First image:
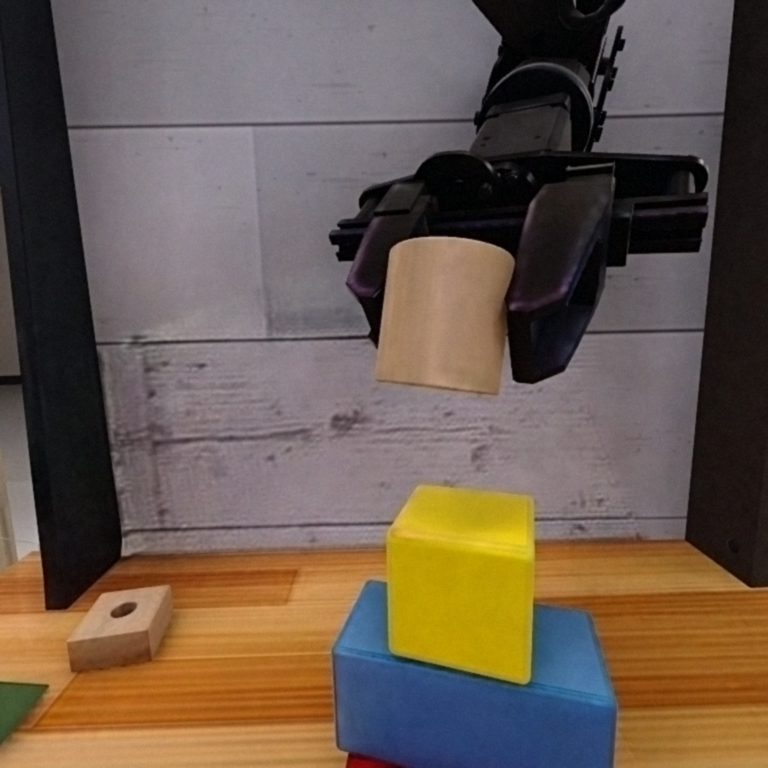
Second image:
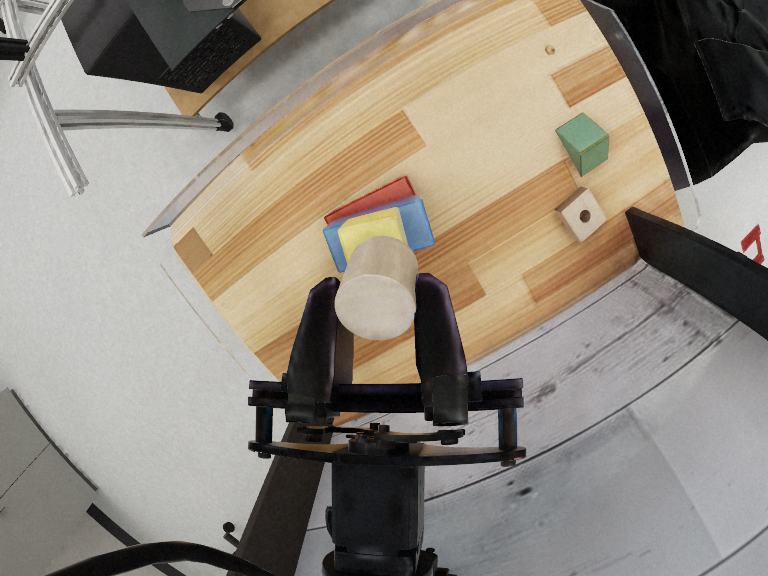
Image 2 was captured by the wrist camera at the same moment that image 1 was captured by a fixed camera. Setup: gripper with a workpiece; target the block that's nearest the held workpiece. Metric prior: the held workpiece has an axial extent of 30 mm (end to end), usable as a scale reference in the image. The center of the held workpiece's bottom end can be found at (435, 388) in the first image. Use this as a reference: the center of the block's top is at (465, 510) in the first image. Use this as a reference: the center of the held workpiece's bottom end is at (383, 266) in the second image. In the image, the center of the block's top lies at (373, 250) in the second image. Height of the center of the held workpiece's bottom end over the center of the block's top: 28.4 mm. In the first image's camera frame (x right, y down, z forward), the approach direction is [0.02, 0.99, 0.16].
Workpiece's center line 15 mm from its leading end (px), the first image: (443, 322)
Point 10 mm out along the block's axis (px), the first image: (465, 469)
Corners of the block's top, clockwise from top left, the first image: (417, 481), (534, 493), (535, 552), (384, 531)
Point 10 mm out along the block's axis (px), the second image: (371, 255)
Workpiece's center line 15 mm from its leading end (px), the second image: (379, 286)
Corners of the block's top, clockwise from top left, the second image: (336, 230), (396, 214), (410, 270), (352, 283)
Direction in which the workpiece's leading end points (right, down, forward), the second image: [0.10, -0.55, 0.83]
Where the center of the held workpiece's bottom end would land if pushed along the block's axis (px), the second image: (388, 248)
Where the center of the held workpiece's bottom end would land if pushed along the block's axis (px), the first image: (435, 505)

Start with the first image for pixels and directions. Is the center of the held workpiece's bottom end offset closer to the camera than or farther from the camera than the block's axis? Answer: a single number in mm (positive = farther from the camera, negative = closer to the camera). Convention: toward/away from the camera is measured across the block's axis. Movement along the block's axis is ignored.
2.1

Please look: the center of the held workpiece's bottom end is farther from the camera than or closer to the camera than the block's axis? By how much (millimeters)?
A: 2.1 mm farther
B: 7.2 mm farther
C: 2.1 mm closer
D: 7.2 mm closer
A

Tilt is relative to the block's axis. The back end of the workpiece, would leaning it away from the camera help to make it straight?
No

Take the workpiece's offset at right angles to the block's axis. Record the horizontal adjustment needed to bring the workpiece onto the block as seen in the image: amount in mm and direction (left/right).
6.9 mm right

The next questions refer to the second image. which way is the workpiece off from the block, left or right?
right

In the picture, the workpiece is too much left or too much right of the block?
Too much right

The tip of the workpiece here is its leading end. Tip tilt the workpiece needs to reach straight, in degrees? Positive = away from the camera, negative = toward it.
+12°
